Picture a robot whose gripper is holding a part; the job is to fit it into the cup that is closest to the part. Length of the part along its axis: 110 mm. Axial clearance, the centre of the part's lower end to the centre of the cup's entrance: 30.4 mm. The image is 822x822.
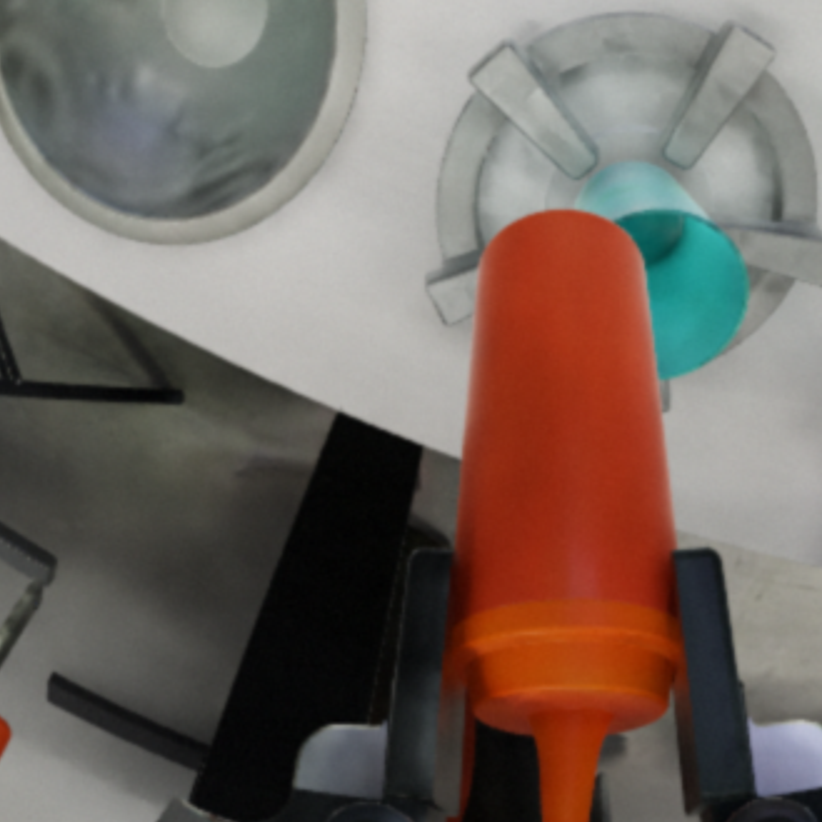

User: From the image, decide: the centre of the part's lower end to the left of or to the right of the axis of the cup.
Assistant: left

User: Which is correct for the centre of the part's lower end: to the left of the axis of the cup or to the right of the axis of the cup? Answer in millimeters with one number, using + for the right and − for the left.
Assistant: -20.4

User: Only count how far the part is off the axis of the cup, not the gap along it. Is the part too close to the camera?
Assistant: Yes.

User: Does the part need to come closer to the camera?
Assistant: No.

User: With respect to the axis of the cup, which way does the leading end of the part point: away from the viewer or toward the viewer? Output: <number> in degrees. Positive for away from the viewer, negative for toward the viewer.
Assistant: -17

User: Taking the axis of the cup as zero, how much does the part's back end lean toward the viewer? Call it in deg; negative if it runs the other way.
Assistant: -17

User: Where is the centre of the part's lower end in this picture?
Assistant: (561, 273)

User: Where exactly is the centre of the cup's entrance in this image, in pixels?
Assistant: (656, 299)

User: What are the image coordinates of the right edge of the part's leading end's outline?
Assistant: (643, 259)

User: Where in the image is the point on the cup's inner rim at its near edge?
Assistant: (641, 215)

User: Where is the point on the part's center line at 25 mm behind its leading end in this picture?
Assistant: (565, 358)

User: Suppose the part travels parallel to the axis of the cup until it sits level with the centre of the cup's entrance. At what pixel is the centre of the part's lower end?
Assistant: (558, 226)

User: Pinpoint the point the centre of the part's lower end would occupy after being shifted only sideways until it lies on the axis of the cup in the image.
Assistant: (674, 354)
